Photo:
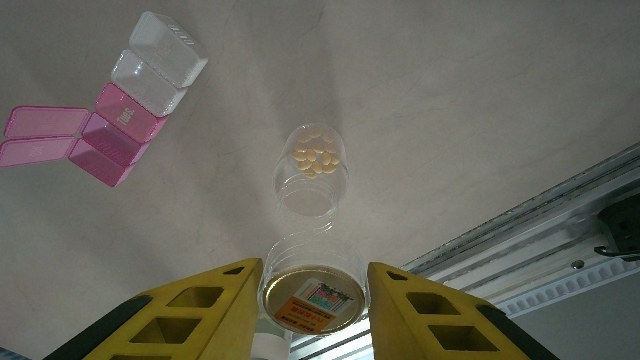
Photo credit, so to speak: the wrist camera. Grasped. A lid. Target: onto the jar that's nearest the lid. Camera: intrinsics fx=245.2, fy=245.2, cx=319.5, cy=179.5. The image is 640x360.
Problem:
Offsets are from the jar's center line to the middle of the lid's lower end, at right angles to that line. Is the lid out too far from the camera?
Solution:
No

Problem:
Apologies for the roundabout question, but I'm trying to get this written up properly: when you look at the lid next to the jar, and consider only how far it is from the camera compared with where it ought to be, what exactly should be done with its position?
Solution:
Move it farther from the camera
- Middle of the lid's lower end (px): (315, 269)
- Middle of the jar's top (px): (306, 214)
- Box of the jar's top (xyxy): [275, 187, 337, 238]
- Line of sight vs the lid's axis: 47 deg
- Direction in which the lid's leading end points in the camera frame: [0.03, -0.45, 0.89]
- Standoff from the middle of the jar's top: 38.2 mm
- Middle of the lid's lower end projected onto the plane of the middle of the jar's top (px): (318, 212)
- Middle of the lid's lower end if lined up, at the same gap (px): (298, 271)
